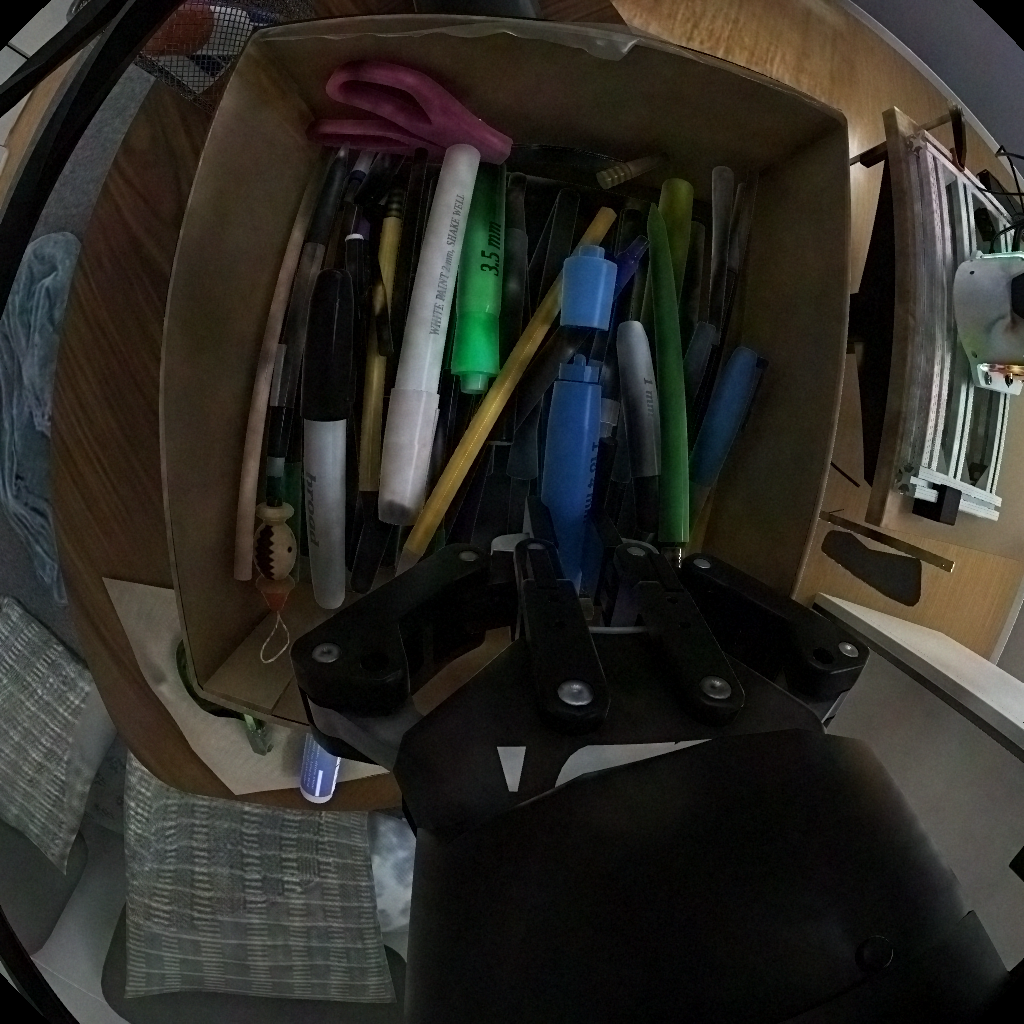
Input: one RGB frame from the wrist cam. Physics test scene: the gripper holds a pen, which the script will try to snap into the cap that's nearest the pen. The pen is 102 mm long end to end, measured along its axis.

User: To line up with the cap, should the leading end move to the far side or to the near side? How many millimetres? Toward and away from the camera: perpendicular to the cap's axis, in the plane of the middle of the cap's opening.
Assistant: Can't tell exactly from this view: probably between 10 mm to the near side and 12 mm to the far side. I'd look again from closer, or from another side.
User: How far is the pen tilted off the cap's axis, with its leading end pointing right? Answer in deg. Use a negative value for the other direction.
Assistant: -1
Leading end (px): (580, 354)
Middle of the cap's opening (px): (584, 327)
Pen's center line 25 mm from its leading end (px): (573, 428)
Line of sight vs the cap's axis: 86°
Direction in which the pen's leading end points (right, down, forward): [0.07, -0.95, -0.32]
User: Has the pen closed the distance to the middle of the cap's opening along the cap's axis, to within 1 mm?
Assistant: No
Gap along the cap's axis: 9 mm
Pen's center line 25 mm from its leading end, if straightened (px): (572, 428)
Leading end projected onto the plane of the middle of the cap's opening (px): (583, 327)
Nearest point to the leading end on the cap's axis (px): (581, 354)
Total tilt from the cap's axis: 1°
